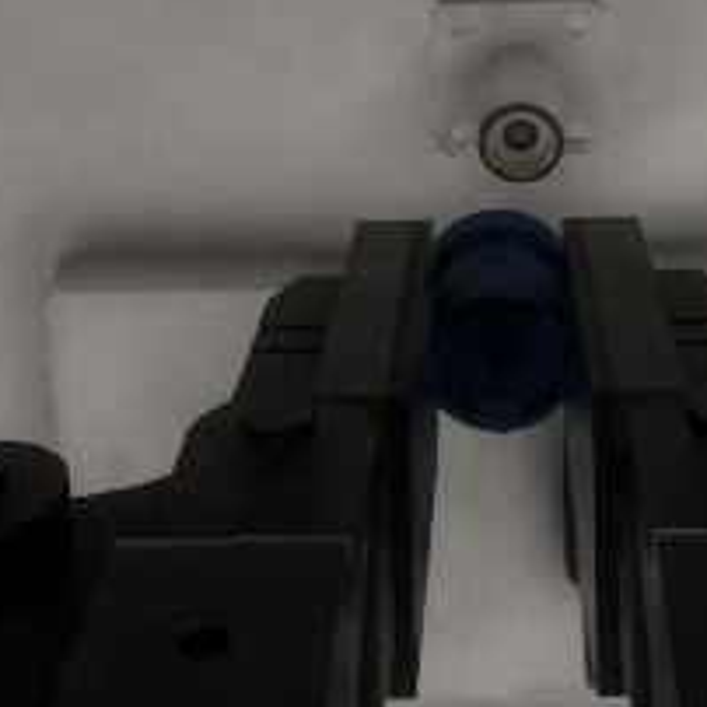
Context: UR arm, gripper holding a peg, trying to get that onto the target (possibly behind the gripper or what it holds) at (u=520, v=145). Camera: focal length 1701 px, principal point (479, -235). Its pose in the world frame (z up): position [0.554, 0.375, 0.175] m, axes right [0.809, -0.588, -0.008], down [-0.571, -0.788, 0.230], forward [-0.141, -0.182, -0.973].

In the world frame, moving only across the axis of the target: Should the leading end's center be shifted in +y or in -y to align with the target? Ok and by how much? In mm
+y, 7 mm
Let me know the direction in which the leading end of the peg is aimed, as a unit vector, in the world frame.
[-0.01, 0.00, -1.00]
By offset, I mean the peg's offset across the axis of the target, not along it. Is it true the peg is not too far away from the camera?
No
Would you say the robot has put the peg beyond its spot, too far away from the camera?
Yes
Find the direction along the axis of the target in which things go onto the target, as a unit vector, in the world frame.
[0.00, 0.00, -1.00]
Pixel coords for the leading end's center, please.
(498, 276)
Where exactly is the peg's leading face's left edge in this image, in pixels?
(421, 277)
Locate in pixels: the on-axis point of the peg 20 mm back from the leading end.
(501, 400)
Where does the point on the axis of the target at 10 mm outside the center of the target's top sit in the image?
(522, 194)
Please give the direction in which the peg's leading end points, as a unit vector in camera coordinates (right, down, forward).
[0.00, -0.22, 0.98]
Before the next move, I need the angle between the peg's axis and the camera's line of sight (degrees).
29°
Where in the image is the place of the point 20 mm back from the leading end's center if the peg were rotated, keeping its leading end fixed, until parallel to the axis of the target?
(499, 402)
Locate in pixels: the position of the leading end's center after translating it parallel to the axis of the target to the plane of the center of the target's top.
(498, 237)
